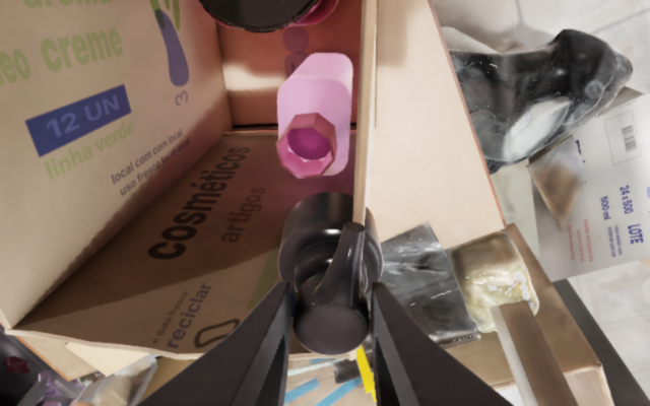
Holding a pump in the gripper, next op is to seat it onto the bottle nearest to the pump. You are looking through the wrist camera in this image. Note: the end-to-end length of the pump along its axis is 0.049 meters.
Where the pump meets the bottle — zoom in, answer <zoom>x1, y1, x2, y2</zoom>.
<zoom>180, 66, 520, 406</zoom>
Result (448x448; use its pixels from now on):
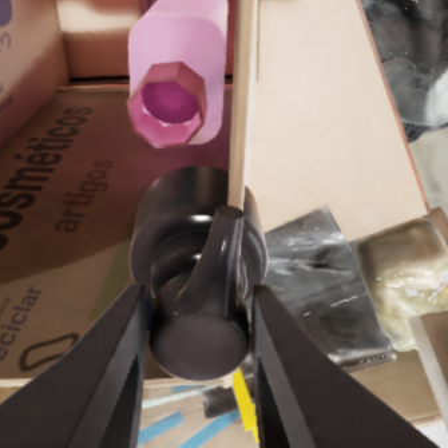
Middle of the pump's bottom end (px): (197, 220)
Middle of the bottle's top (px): (165, 114)
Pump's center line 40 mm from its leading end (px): (199, 317)
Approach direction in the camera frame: [0.09, -0.49, 0.87]
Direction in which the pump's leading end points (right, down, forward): [0.00, -0.47, 0.88]
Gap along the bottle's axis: 54.1 mm
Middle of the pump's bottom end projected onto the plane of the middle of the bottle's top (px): (208, 141)
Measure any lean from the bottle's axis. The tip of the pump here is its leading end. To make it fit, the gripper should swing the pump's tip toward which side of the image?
Right
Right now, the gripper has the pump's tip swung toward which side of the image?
Left
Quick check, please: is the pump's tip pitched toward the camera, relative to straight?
No
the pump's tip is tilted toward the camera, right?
no
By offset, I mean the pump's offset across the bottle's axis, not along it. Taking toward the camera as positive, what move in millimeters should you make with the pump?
6.6 mm
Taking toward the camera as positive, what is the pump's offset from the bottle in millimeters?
-6.6 mm
